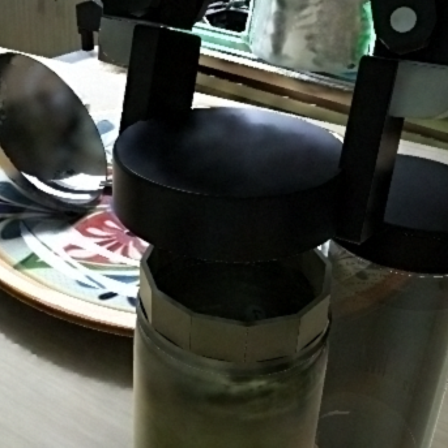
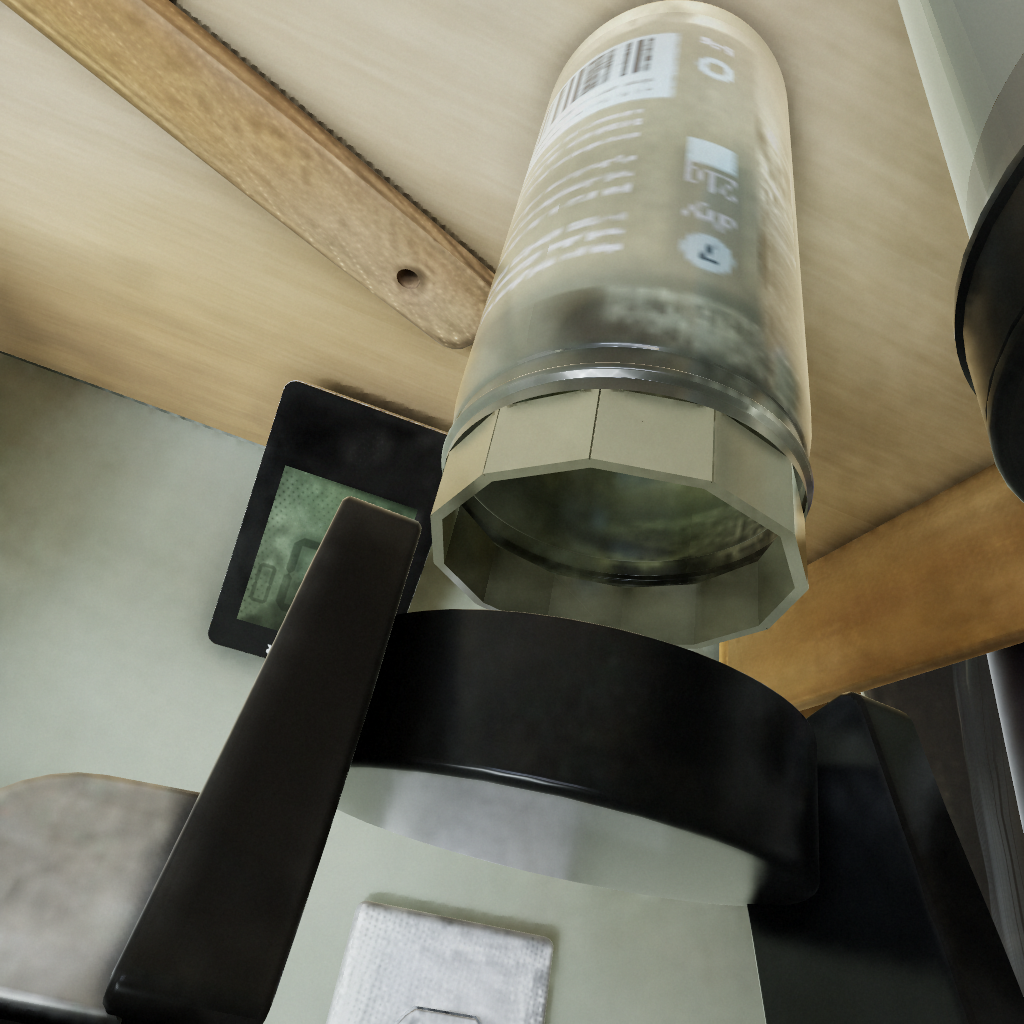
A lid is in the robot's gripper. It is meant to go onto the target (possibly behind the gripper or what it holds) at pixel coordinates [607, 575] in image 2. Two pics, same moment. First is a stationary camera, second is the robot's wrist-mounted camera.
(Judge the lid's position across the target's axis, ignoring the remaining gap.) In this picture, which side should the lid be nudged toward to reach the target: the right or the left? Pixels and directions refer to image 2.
It should be nudged toward the right.
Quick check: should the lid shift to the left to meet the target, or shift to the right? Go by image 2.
It should shift to the right.
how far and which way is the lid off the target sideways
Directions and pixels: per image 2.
3.0 mm left
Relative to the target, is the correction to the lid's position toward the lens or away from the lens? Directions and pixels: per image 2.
Toward the lens
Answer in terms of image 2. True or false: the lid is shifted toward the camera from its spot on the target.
False
